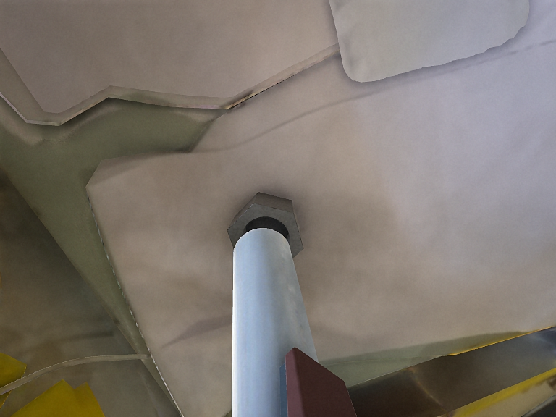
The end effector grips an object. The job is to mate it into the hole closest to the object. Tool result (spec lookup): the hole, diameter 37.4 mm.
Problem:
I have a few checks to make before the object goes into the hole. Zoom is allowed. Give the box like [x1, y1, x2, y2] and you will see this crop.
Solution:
[70, 77, 410, 417]
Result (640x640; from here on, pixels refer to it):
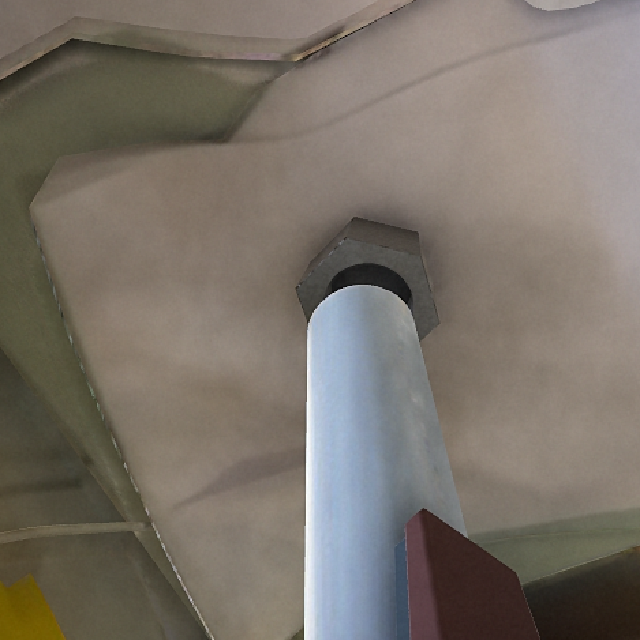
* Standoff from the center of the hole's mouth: 32.3 mm
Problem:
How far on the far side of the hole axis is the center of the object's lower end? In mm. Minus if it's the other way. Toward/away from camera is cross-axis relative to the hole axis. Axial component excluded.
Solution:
-5.5
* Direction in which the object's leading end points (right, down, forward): [-0.12, -0.38, 0.92]
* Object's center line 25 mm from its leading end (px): [366, 371]
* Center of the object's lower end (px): [361, 327]
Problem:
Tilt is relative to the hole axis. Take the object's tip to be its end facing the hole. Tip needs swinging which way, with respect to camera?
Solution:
Away from the camera.
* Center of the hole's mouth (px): [368, 306]
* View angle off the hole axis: 23 degrees
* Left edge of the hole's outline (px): [322, 298]
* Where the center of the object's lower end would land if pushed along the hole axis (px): [367, 293]
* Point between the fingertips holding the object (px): [378, 638]
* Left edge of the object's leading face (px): [310, 323]
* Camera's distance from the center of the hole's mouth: 20.6 cm
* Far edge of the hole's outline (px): [361, 347]
